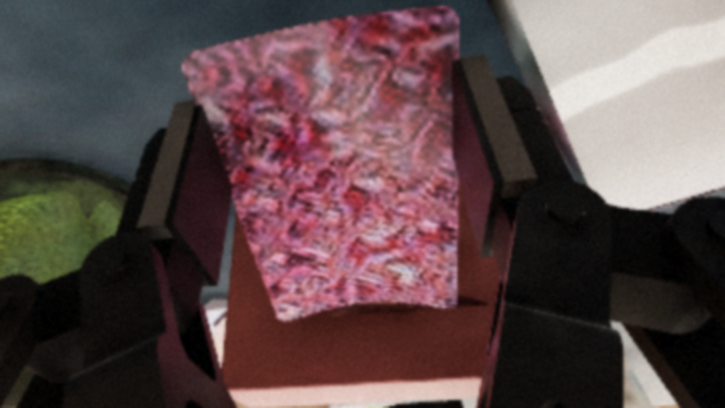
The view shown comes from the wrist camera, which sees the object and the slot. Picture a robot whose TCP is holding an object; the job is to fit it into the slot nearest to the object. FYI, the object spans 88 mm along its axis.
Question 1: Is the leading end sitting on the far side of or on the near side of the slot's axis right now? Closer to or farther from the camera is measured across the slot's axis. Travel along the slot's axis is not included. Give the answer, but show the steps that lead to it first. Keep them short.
Leading end at (366, 309), slot at (406, 299)
Gap along the axis ≈ 27.2 mm
Pushed straight in, it lands at (370, 333)
Its miss has a component of 32.4 px to the near side
Scale that way ≈ 2.62 px/mm
Offset = 32.4 / 2.62 = 12.4 mm
Answer: Near side

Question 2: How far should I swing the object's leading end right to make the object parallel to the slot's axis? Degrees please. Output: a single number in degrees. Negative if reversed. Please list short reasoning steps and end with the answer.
Leading end at (366, 309)
50 mm back along its center line: (342, 181)
If it were straight, that would be at (352, 236)
The difference has a component of 10.4 px left
At about 4.2 px/mm, that's 10.4 / 4.2 = 2.5 mm
Its tail end leans asin(2.5 / 50) = 3° that way, so its leading end points right
Answer: -3

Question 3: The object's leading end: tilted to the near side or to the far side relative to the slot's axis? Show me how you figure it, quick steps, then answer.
Leading end at (366, 309)
50 mm back along its center line: (342, 181)
If it were straight, that would be at (352, 236)
The difference has a component of 62.3 px to the far side
At about 3.6 px/mm, that's 62.3 / 3.6 = 17.3 mm
Its tail end leans asin(17.3 / 50) = 20° that way, so its leading end points to the near side
Answer: Near side

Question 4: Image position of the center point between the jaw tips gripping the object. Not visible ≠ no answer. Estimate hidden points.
(331, 120)

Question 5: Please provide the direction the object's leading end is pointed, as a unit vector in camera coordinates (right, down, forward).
[0.17, 0.77, 0.61]
